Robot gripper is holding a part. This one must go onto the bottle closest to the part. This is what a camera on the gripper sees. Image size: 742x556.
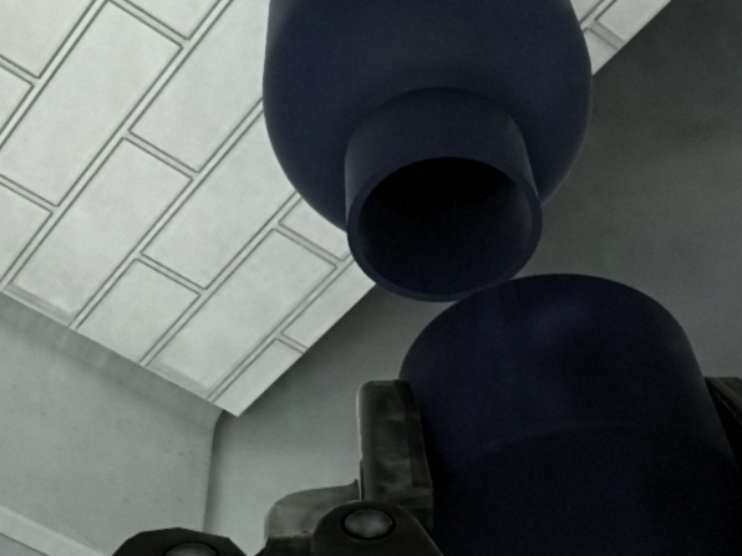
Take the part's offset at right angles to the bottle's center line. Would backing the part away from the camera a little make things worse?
No
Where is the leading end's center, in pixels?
[542, 381]
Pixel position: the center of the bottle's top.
[444, 228]
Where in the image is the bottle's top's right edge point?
[543, 212]
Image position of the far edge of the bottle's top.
[458, 301]
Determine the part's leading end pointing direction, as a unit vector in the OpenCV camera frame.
[0.01, -0.56, 0.83]
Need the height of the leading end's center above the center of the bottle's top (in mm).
50.7 mm
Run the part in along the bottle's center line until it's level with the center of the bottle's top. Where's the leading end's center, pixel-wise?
[499, 179]
